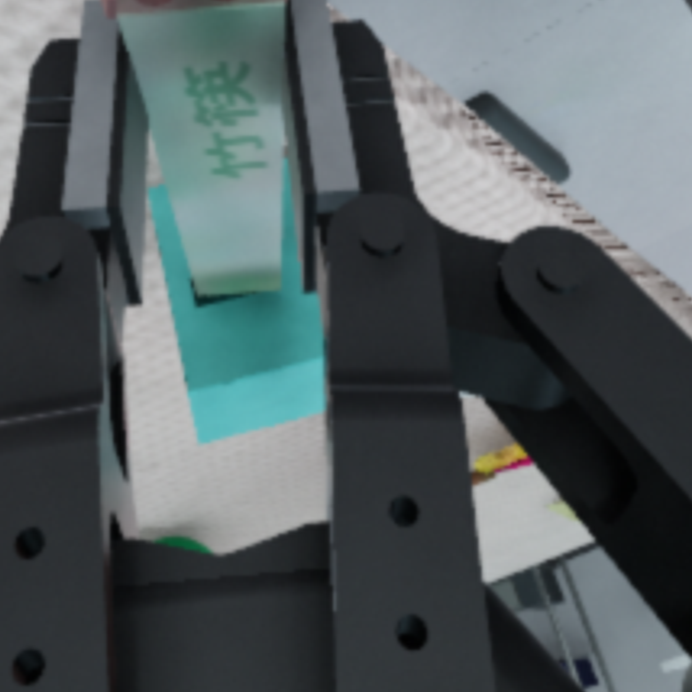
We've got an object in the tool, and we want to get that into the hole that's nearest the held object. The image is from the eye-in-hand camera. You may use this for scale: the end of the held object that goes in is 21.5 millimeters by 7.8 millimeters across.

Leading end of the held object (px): (238, 278)
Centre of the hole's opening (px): (234, 282)
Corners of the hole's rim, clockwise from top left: (189, 277), (271, 257), (279, 287), (195, 308)
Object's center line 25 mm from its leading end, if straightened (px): (234, 233)
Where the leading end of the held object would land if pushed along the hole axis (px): (238, 283)
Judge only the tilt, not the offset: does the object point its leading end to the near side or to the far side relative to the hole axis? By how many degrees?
12° to the far side
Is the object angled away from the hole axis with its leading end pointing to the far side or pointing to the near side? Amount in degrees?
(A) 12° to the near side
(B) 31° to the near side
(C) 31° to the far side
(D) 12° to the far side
D
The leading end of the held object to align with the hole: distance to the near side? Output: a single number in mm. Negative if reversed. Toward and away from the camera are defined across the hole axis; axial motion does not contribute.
-0.3
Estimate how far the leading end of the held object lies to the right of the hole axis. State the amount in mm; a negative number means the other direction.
1.1
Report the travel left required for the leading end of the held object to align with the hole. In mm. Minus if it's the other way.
1.1
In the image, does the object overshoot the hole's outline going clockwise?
Yes.
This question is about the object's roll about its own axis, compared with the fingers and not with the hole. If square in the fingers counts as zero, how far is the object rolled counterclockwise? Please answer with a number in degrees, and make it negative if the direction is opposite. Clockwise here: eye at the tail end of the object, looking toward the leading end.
0
